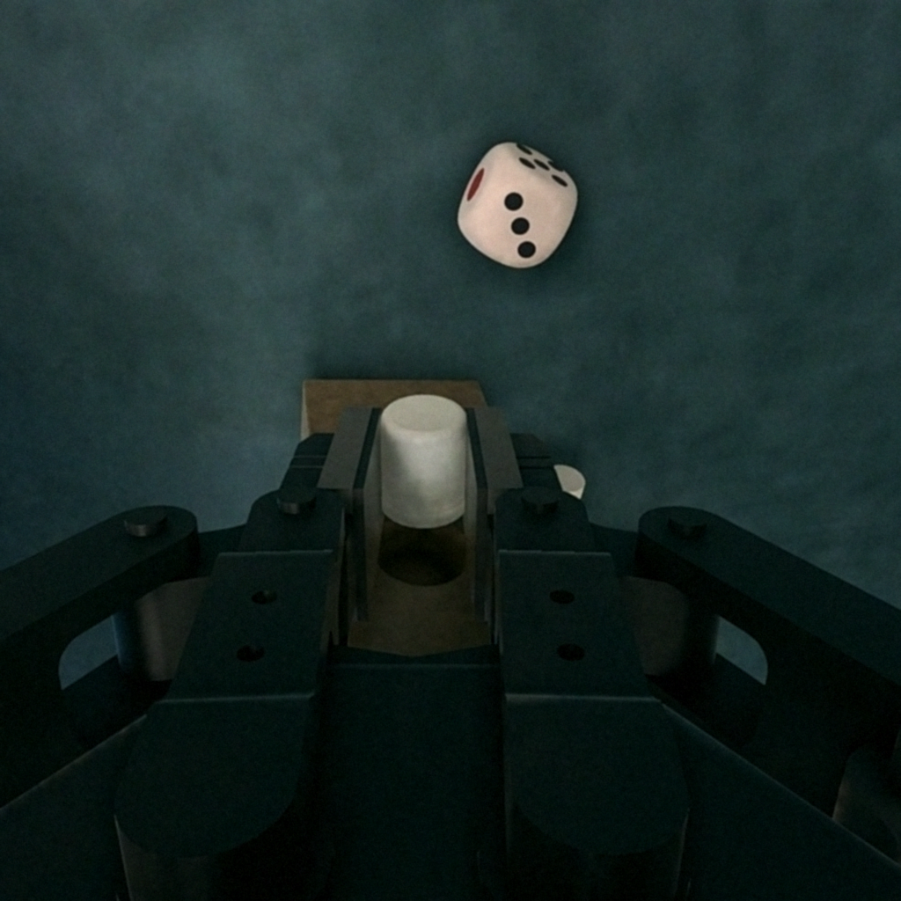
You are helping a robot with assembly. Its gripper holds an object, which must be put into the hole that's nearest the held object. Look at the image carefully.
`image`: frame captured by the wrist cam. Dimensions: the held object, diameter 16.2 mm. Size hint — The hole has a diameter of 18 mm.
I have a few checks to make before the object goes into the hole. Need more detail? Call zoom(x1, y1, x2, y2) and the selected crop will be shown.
zoom(250, 330, 560, 640)
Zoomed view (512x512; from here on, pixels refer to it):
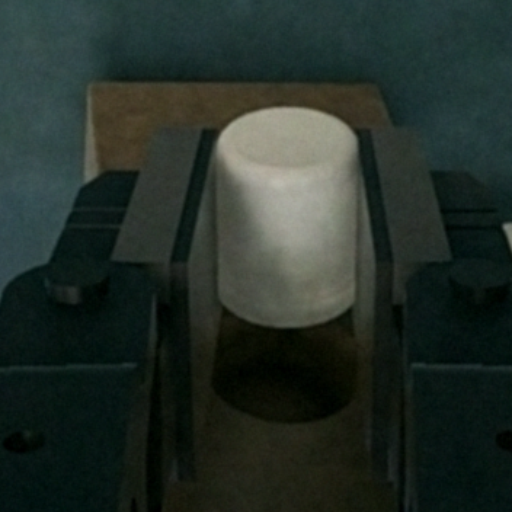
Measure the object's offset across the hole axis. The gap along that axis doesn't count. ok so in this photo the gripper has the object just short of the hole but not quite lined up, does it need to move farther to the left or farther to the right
farther to the right
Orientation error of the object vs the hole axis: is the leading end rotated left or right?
right
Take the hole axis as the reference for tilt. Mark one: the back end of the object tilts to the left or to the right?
left
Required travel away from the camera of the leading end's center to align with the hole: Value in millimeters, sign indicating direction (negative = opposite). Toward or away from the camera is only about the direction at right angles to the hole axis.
-6
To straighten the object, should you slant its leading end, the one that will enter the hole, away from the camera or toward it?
away
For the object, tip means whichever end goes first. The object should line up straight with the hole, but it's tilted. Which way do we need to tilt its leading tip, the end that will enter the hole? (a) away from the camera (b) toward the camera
a
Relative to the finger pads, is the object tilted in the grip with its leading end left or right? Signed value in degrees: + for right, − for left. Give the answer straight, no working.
0
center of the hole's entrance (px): [283, 361]
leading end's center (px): [287, 282]
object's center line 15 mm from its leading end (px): [287, 168]
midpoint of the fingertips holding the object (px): [286, 235]
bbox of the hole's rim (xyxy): [201, 305, 364, 423]
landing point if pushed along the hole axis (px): [281, 319]
